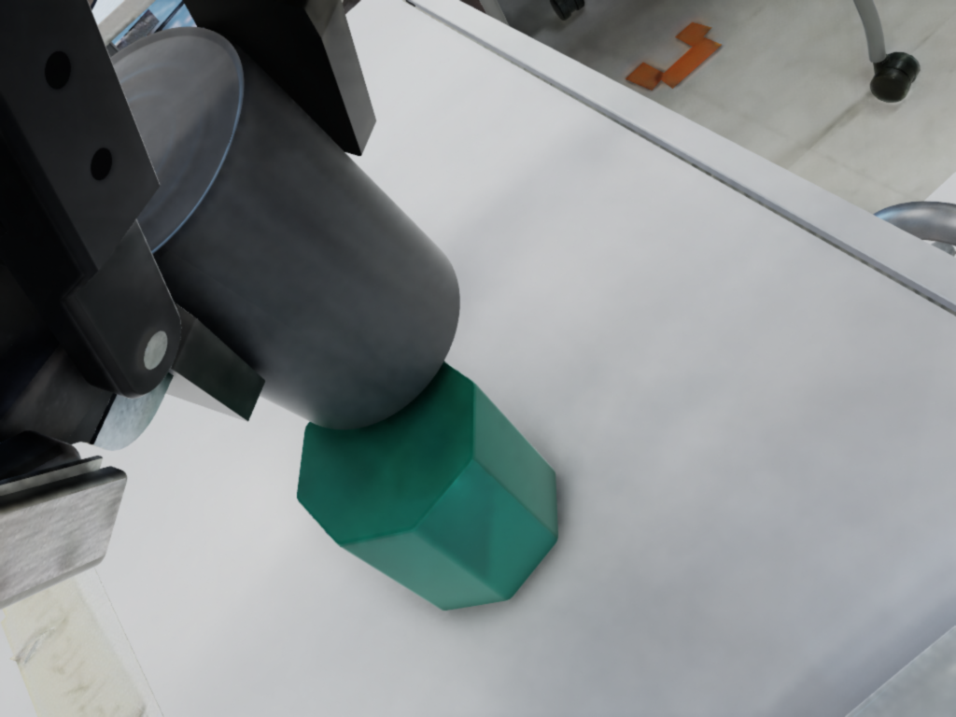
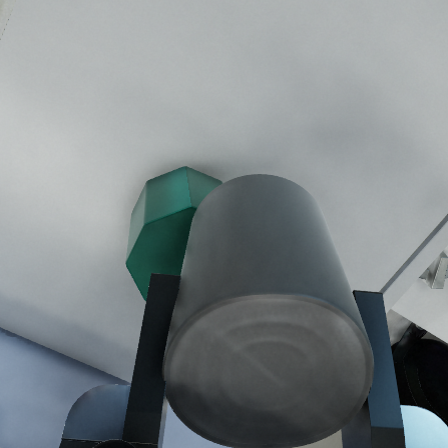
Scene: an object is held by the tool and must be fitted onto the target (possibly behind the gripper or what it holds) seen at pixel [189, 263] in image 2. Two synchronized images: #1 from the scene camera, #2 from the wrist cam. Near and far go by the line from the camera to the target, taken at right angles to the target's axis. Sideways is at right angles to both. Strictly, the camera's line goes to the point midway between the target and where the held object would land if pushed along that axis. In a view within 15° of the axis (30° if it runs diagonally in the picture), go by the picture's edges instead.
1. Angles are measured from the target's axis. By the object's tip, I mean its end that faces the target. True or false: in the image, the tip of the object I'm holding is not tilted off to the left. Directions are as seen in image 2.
True
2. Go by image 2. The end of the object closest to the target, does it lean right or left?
It leans right.
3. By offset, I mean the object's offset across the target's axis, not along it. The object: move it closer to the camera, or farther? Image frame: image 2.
Farther
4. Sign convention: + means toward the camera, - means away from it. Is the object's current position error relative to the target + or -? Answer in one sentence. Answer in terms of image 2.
The error is +.
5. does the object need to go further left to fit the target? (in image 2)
yes
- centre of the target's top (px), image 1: (382, 441)
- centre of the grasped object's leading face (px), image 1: (367, 328)
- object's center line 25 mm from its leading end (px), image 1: (288, 270)
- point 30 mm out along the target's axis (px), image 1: (283, 359)
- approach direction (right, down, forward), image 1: [0.44, 0.51, 0.74]
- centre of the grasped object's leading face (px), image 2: (258, 235)
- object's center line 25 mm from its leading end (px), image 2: (261, 280)
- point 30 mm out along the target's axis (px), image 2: (195, 318)
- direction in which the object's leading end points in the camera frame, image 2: [0.00, -0.43, 0.90]
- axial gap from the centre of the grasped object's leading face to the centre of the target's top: 4.1 mm
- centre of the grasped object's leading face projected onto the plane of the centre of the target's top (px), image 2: (256, 230)
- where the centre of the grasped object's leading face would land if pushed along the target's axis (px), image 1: (377, 339)
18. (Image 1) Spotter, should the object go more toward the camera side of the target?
Yes
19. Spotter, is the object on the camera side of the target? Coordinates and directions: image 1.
No
